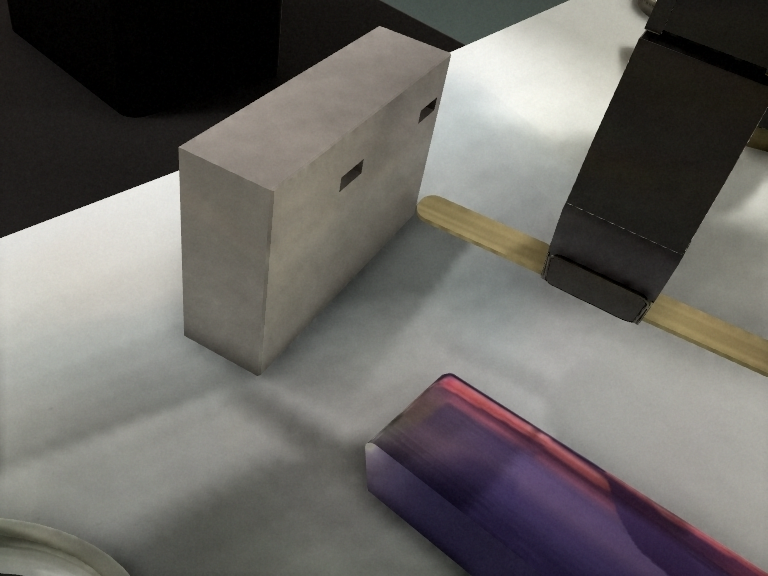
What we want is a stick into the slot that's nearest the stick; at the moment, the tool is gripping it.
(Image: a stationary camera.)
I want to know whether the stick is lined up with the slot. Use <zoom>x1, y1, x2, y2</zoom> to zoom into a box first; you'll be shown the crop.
<zoom>260, 80, 560, 380</zoom>
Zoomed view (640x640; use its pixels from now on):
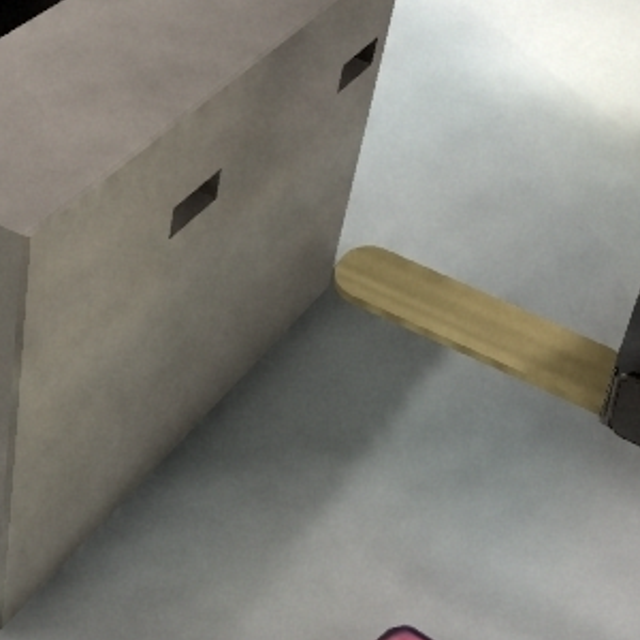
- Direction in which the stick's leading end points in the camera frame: [-0.86, -0.42, 0.28]
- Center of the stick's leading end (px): (340, 263)
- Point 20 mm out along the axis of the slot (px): (324, 261)
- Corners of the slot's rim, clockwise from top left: (173, 208), (221, 168), (216, 198), (168, 239)

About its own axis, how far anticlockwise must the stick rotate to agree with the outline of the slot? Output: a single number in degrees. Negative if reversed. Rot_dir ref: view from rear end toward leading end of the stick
-14
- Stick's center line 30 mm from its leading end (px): (544, 354)
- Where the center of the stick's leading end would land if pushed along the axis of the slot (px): (200, 200)

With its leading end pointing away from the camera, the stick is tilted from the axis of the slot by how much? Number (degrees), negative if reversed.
1
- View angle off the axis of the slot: 69 degrees
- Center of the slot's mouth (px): (195, 203)

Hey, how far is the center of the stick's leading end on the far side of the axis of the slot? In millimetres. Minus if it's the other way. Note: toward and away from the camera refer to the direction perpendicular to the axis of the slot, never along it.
1
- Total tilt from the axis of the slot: 1 degree
